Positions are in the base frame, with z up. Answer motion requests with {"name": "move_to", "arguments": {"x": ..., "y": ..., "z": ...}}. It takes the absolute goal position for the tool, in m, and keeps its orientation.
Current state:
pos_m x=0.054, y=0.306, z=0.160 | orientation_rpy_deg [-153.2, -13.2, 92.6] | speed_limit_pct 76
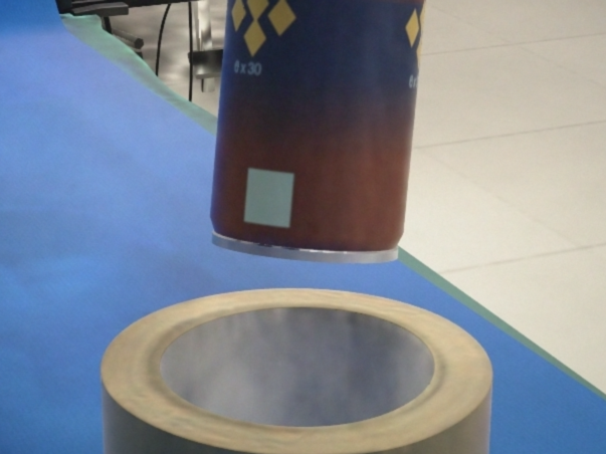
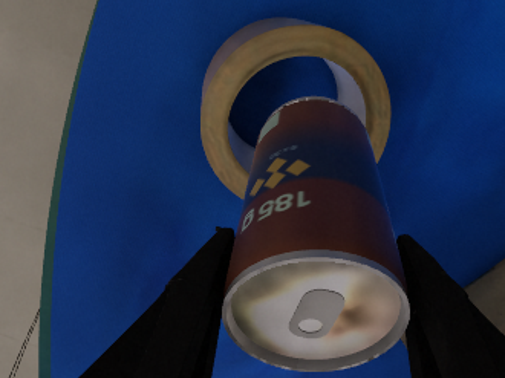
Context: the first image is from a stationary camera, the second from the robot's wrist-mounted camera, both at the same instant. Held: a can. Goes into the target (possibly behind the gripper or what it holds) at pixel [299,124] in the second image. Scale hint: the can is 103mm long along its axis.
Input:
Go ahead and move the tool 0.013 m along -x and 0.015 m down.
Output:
{"name": "move_to", "arguments": {"x": 0.041, "y": 0.306, "z": 0.145}}
